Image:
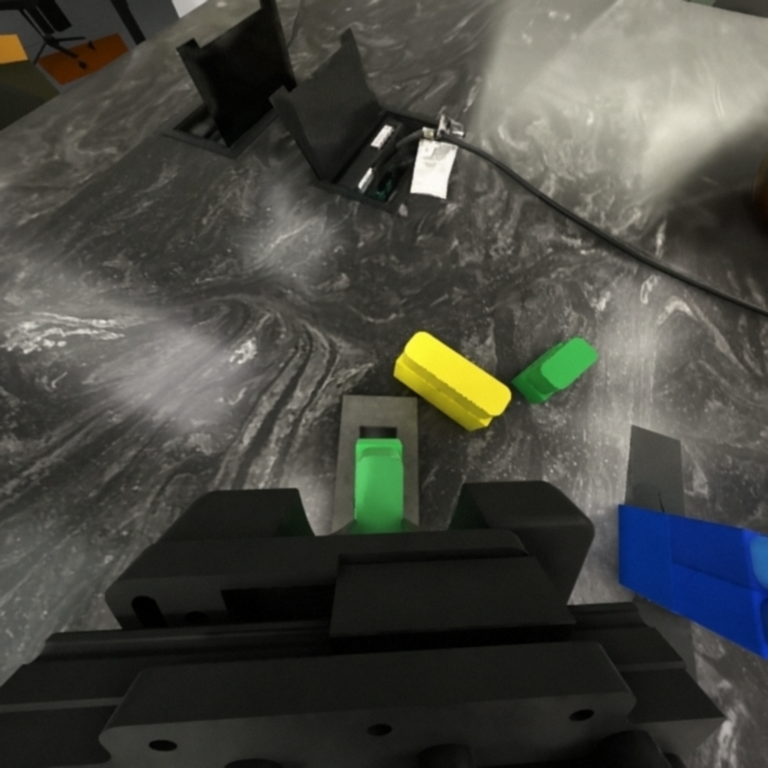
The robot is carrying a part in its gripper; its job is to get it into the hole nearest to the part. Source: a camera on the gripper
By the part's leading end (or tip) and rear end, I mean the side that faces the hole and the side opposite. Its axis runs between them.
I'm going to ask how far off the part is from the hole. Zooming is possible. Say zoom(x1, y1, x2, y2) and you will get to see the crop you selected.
zoom(240, 380, 430, 570)
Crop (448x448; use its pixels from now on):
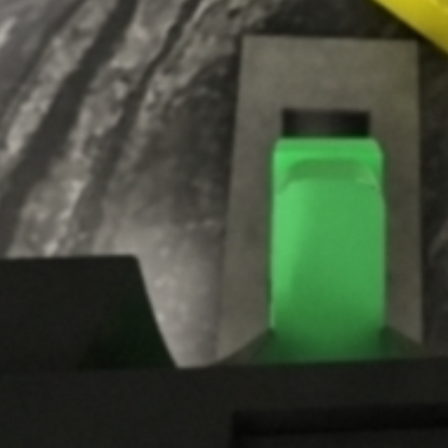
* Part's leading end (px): [325, 237]
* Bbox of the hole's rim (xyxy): [268, 107, 371, 307]
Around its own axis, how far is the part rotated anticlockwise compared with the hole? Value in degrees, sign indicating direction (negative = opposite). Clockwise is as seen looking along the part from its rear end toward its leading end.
2
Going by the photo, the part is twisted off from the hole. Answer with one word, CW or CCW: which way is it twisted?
CCW
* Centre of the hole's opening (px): [322, 202]
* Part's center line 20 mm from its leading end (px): [327, 265]
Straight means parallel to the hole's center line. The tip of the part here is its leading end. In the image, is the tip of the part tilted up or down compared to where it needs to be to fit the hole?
up
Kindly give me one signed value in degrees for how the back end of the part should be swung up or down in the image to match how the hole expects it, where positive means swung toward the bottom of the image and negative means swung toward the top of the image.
-16°
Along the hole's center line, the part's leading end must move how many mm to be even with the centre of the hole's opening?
Hard to tell from nearly end-on: about 11 to 33 mm. A side view would settle it.
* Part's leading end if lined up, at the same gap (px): [322, 204]
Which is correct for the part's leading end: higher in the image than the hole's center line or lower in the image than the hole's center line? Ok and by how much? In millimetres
10 mm lower
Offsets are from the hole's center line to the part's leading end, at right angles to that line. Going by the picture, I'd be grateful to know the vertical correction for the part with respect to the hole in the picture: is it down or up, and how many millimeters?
Up, 10 mm
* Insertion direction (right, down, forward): [-0.03, 0.30, 0.95]
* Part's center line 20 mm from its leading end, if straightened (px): [326, 244]
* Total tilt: 16 degrees
